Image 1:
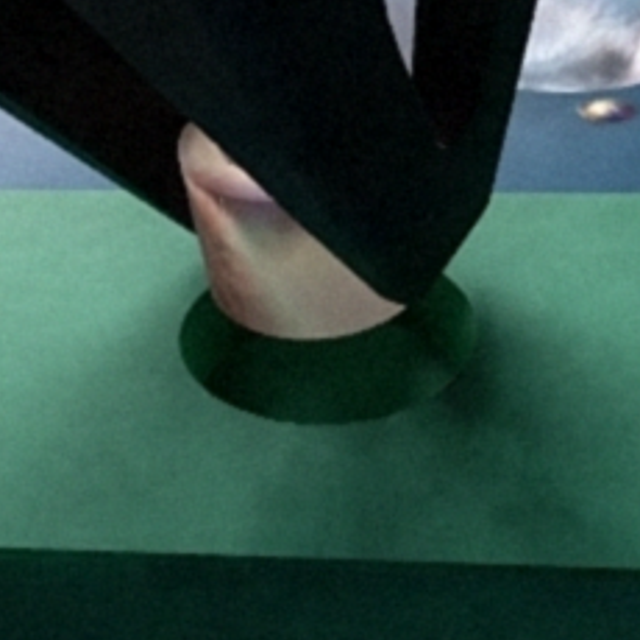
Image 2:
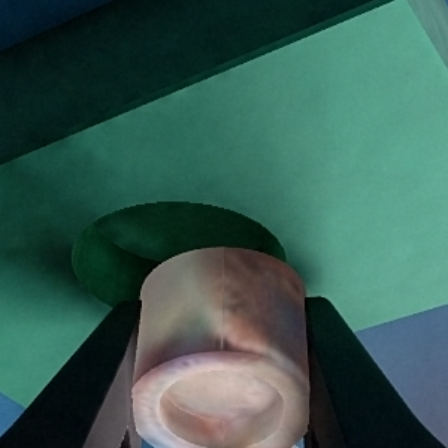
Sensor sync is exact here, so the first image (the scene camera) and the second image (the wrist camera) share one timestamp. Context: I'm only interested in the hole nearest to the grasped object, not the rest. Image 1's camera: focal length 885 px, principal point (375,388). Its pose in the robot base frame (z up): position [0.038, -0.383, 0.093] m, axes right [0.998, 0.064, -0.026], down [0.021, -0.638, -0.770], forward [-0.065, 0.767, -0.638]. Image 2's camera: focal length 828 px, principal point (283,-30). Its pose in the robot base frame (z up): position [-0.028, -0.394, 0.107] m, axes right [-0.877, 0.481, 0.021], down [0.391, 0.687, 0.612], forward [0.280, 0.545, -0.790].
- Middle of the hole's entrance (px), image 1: (330,324)
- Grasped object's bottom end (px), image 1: (319,266)
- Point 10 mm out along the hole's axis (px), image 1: (323,227)
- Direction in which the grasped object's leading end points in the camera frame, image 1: [0.08, 0.72, 0.69]
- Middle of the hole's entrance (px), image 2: (179,267)
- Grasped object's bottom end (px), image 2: (224,300)
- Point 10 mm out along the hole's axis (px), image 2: (173,342)
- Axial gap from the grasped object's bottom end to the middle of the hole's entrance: 1.1 mm
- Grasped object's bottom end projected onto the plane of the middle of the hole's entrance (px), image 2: (224,292)
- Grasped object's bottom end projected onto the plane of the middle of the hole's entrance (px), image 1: (320,276)

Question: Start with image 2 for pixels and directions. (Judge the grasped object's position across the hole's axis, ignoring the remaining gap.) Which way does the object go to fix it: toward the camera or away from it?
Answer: Toward the camera, 5.6 mm.

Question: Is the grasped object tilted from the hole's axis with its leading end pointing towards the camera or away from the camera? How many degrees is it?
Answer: Away, 5°

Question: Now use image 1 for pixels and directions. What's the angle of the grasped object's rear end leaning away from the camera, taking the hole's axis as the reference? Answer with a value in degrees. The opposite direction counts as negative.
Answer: -4

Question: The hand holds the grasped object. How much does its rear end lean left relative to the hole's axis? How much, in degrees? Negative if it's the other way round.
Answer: 4

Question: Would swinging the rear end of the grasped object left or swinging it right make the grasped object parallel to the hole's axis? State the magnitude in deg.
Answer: Right, 4°
